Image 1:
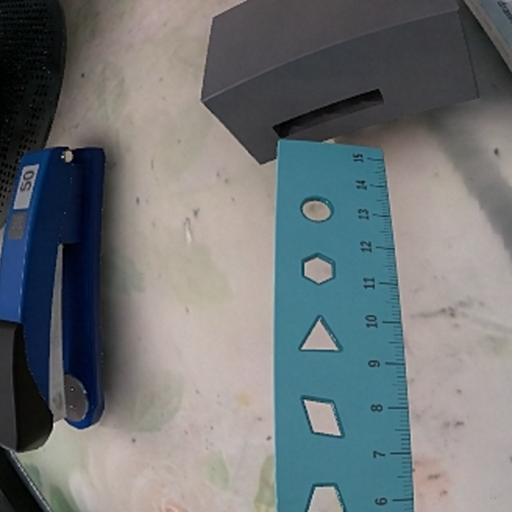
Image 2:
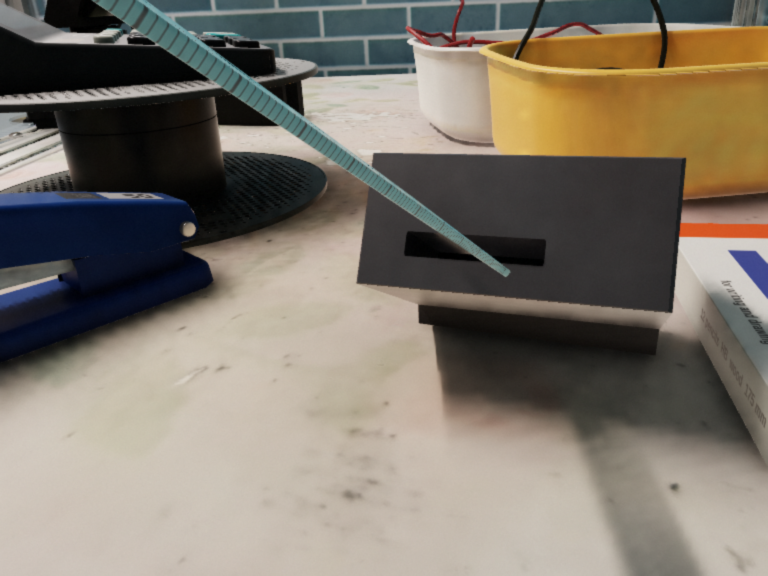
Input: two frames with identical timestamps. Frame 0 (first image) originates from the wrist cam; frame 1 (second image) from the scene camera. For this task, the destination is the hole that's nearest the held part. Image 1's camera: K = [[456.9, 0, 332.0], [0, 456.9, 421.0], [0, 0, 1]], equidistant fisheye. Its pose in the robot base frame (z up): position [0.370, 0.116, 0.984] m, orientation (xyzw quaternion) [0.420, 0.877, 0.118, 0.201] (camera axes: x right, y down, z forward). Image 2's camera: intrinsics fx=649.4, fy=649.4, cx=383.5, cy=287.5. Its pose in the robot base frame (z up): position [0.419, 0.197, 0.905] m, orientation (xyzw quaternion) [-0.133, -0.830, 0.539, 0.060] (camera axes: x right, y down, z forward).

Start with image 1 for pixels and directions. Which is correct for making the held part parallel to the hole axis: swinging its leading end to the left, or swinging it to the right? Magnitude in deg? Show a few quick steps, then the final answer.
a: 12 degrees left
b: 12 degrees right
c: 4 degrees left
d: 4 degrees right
Leading end at [331, 144]
50 mm back along its center line: [338, 301]
If it were straight, that would be at [351, 299]
The difference has a component of 13.5 px to the left
At about 4.39 px/mm, that's 13.5 / 4.39 = 3.1 mm
Its back end leans asin(3.1 / 50) = 4° that way, so its leading end points to the right
Answer: c
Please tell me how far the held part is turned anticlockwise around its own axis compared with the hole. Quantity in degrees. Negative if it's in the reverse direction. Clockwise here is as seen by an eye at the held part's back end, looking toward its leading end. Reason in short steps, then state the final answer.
Across its leading end, its midline runs from [277, 140] to [382, 150]
Matched to the hole, that would run from [283, 159] to [381, 130]
So it's rolled about 32° clockwise
Answer: -32
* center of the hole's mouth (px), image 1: [327, 113]
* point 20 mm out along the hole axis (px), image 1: [334, 158]
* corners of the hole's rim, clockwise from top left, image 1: [271, 126], [379, 88], [385, 102], [280, 138]
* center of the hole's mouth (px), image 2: [472, 247]
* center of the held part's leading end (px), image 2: [457, 235]
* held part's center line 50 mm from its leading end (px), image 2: [358, 165]
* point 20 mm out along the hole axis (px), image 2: [452, 230]
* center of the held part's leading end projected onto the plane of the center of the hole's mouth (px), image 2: [471, 247]
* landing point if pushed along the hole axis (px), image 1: [326, 113]
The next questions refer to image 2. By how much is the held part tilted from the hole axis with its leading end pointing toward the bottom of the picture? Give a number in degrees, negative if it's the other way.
1
